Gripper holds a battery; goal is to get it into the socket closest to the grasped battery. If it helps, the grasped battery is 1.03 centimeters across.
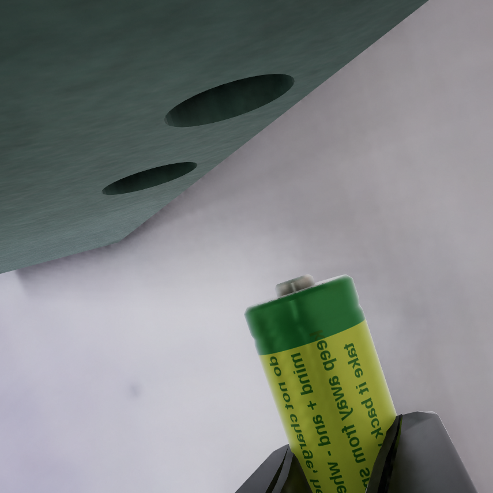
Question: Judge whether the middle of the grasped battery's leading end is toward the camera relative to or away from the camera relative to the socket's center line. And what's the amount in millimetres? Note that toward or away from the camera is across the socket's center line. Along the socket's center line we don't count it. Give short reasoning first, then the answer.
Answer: Leading end at [292, 279], socket at [229, 102]
Gap along the axis ≈ 17.8 mm
Pushed straight in, it lands at [228, 81]
Its miss has a component of 19.5 px toward the camera
Scale that way ≈ 2.91 px/mm
Offset = 19.5 / 2.91 = 6.7 mm
Answer: Toward, 6.7 mm
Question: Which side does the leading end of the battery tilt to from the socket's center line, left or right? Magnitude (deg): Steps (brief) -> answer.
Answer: Leading end at [292, 279]
10 mm back along its center line: [327, 383]
If it were straight, that would be at [326, 384]
The difference has a component of 1.2 px right
At about 10.95 px/mm, that's 1.2 / 10.95 = 0.1 mm
Its rear end leans asin(0.1 / 10) = 1° that way, so its leading end points left
Answer: Left, 1°
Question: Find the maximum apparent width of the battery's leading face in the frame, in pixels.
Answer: 114 px
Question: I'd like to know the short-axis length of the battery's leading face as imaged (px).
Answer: 3 px
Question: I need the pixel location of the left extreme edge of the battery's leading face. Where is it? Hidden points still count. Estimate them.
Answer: [238, 297]
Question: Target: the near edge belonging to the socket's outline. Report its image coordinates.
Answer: [223, 84]
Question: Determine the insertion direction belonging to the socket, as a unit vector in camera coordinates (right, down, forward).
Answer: [-0.31, -0.94, -0.12]
